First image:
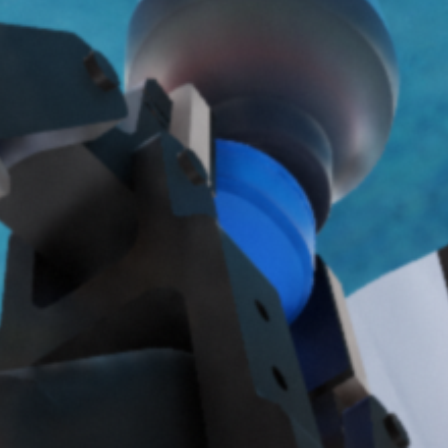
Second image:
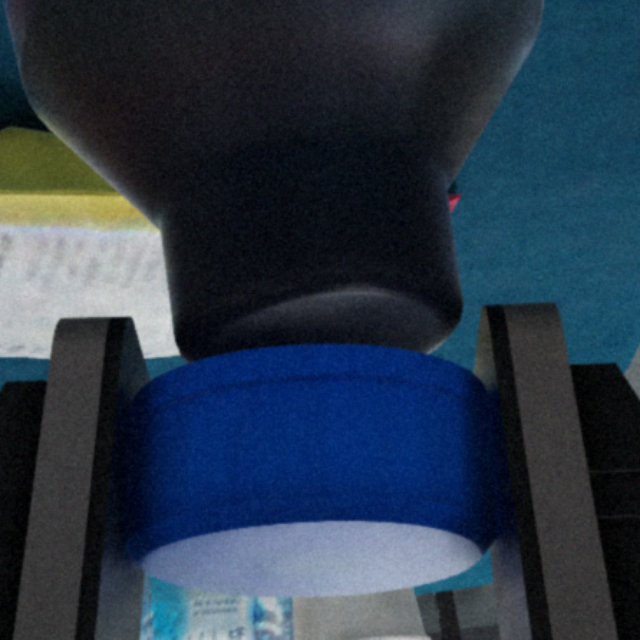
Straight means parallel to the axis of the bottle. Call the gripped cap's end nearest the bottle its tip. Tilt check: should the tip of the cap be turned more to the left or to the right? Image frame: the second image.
left

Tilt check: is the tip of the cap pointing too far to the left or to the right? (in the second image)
right

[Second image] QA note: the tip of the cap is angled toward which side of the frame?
Right

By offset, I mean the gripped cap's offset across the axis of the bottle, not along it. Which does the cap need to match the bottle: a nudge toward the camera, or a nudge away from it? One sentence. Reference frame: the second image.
It needs a nudge toward the camera.

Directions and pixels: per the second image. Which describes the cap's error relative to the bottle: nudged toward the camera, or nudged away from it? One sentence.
It's nudged away from the camera.

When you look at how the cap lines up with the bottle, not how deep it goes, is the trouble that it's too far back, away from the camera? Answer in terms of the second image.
Yes

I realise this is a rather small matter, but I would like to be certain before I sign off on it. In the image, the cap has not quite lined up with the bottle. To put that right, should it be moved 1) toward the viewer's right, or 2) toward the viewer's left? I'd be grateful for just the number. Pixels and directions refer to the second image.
1
